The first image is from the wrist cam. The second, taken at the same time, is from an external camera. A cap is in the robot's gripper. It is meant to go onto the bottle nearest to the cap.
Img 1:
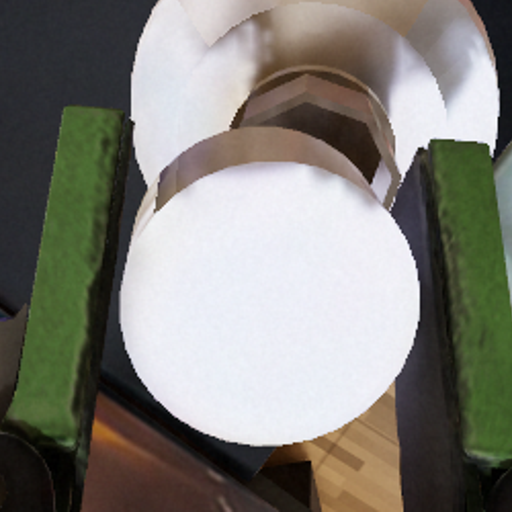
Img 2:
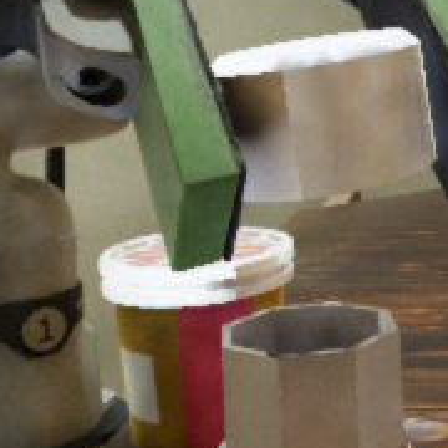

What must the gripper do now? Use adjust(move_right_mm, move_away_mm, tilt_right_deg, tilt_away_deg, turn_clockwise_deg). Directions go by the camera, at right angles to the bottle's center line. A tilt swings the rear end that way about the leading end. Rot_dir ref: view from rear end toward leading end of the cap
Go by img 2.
adjust(-4.4, -5.3, 6, 3, 0)
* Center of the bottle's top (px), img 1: [308, 182]
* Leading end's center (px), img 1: [259, 250]
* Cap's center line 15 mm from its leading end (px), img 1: [268, 295]
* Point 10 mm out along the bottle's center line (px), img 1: [308, 201]
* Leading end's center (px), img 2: [331, 172]
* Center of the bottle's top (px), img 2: [309, 326]
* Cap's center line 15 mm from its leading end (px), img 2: [316, 78]
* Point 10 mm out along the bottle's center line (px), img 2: [306, 260]
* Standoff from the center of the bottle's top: 22.1 mm
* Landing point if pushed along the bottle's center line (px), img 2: [338, 314]
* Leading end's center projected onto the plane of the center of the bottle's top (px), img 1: [267, 200]
